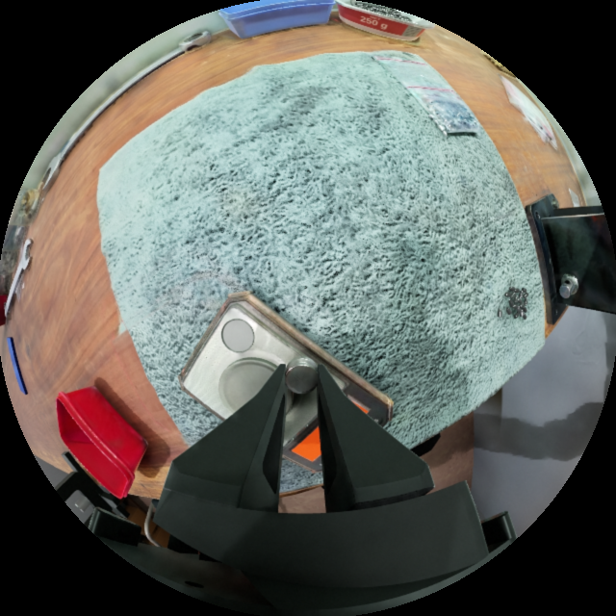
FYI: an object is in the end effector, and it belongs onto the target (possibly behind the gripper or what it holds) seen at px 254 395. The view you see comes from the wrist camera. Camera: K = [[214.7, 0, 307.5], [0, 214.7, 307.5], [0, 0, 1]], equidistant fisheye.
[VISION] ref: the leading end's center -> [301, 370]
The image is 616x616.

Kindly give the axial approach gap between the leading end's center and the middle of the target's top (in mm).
4 mm

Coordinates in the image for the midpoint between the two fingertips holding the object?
[301, 372]

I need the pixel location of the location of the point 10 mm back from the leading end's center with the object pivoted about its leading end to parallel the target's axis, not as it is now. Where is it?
[301, 378]

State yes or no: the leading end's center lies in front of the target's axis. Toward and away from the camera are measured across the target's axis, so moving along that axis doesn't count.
Yes

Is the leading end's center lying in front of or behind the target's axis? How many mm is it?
In front, 26 mm

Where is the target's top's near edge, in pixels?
[262, 361]

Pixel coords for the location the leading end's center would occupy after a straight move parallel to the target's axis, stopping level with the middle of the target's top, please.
[301, 367]

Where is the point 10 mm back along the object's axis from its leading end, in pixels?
[301, 379]

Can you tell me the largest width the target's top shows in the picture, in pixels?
77 px

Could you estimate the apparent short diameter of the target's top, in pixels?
62 px

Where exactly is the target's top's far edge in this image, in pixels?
[248, 423]
